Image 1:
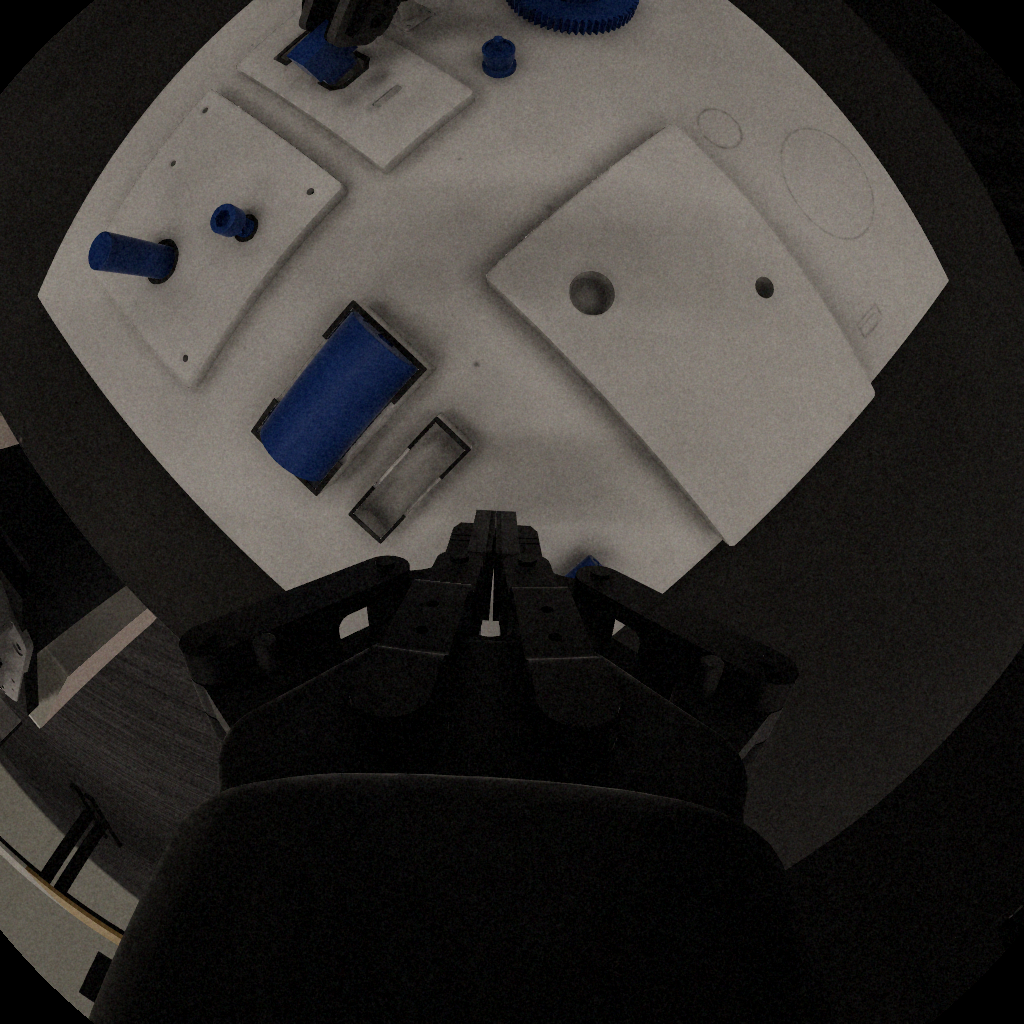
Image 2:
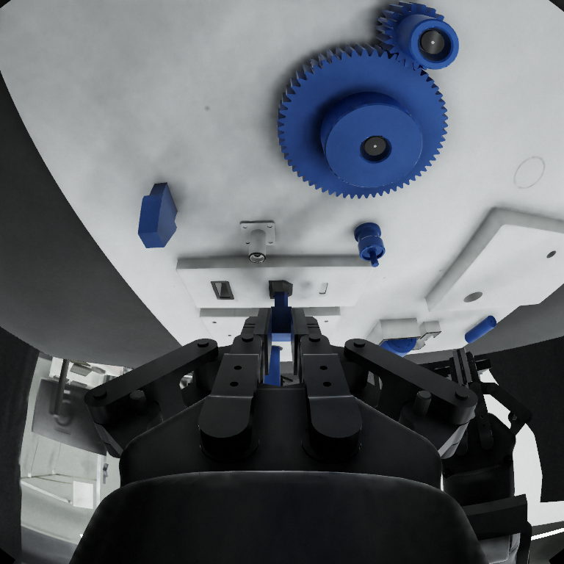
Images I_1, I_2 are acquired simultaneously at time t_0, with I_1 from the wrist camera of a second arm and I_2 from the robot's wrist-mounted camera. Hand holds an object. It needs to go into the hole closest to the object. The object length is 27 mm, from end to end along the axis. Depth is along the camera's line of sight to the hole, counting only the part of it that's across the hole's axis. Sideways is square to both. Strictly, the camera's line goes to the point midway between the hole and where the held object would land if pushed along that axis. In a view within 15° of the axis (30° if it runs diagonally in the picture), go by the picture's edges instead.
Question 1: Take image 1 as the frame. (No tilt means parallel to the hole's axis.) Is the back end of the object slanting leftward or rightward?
It slants leftward.
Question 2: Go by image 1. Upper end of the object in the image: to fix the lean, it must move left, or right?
right
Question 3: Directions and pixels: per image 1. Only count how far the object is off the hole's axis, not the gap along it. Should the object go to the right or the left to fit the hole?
It should go to the right.
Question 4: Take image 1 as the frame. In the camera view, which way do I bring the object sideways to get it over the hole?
To the right
